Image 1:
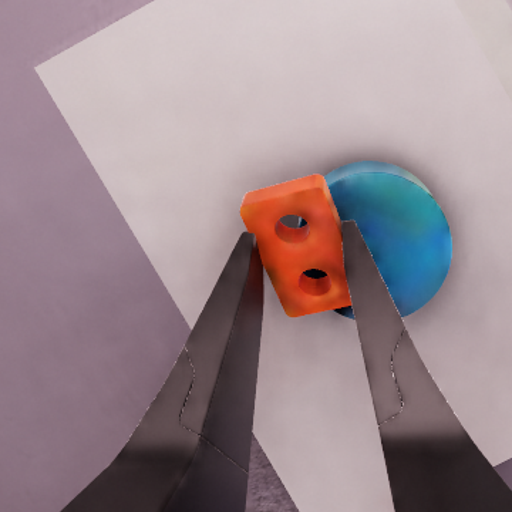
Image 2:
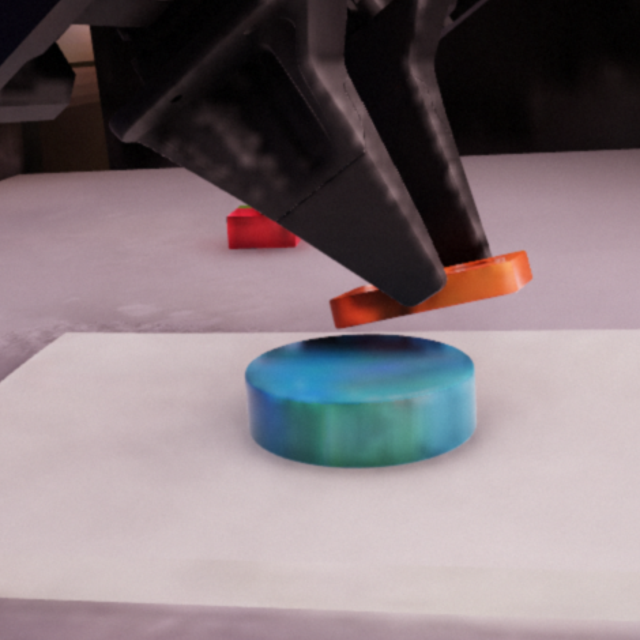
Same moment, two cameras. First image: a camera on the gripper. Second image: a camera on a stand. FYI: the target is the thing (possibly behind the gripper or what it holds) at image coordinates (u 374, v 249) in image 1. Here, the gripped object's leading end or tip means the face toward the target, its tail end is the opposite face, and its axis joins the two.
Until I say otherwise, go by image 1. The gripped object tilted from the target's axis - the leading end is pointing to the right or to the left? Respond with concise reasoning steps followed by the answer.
Leading end at (305, 240)
10 mm back along its center line: (303, 264)
If it were straight, that would be at (303, 256)
The difference has a component of 1.6 px to the left
At about 3.44 px/mm, that's 1.6 / 3.44 = 0.5 mm
Its tail end leans asin(0.5 / 10) = 3° that way, so its leading end points to the right
So: right
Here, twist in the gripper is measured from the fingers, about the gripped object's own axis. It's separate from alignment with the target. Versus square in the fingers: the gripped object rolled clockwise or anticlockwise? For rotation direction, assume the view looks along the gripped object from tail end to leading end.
anticlockwise
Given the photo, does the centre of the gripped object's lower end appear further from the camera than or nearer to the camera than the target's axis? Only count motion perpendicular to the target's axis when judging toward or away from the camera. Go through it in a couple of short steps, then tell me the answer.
Image 1: leading end at (305, 240), target at (374, 249)
Image 2: leading end at (435, 304), target at (357, 364)
Let g be the gap along the axis, d the offset away from image 1's camera, and s the offset to the right in image 1
s ≈ -21.8 mm
In image 1 it looks -6.5 mm out along the axis: 0.45 g + 0.88 d + 0.13 s = -6.5
In image 2 it looks 13.5 mm out along the axis: 0.95 g + 0.15 d - 0.26 s = 13.5
Solving: g = 9.7 mm, d = -9.1 mm
So: nearer
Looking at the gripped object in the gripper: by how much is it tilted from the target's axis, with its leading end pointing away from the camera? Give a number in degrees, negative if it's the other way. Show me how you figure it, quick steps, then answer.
If it were straight, the gripped object would be seen about 25° from end-on
It's seen about 40° from end-on
Its tail end leans 40 - 25 = 15° further from the camera, so its leading end points nearer to the camera
So: -15
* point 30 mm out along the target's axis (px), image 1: (386, 303)
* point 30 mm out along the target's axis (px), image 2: (350, 234)
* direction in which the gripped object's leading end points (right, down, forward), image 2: [0.24, 0.97, -0.04]
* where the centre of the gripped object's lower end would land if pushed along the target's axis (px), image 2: (436, 343)
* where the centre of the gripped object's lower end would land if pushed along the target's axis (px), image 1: (306, 226)
